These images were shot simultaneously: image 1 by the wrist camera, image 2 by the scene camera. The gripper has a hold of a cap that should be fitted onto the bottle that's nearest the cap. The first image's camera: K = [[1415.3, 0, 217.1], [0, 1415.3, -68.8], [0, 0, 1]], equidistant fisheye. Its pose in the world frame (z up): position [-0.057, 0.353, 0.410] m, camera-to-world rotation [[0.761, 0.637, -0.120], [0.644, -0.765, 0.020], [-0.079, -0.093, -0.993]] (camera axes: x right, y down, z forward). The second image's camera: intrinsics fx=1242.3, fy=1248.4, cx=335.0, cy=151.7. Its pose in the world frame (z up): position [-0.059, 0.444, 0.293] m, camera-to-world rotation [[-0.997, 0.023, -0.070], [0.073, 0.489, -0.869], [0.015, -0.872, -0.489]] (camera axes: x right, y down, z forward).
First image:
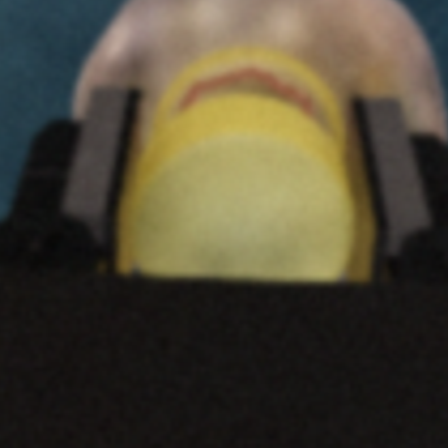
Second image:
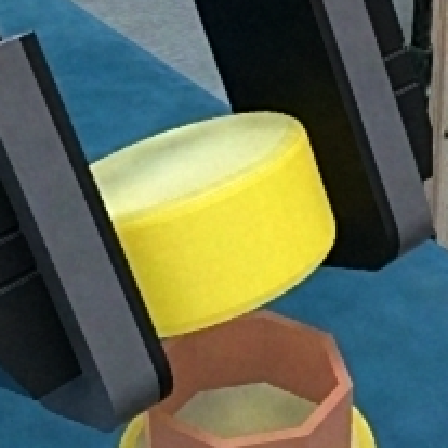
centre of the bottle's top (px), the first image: (242, 149)
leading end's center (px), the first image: (240, 189)
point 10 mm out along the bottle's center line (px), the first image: (238, 153)
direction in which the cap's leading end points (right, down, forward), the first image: [0.00, -0.26, 0.96]
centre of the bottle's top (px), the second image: (244, 373)
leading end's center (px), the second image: (210, 276)
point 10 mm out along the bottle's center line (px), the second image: (243, 300)
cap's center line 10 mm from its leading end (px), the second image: (181, 192)
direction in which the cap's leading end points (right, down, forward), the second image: [0.29, 0.91, 0.29]
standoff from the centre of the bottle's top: 10.8 mm
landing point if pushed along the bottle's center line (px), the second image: (214, 354)
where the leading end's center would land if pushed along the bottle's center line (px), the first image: (245, 182)
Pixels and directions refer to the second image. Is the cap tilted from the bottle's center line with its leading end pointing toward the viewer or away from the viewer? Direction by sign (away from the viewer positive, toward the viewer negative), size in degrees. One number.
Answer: -13
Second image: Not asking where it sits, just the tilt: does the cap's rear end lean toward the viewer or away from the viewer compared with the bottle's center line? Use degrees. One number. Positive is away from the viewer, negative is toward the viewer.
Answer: 13
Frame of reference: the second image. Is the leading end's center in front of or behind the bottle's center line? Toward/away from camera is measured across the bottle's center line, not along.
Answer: behind
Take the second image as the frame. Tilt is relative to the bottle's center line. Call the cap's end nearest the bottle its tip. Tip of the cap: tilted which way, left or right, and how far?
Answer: 16° to the right
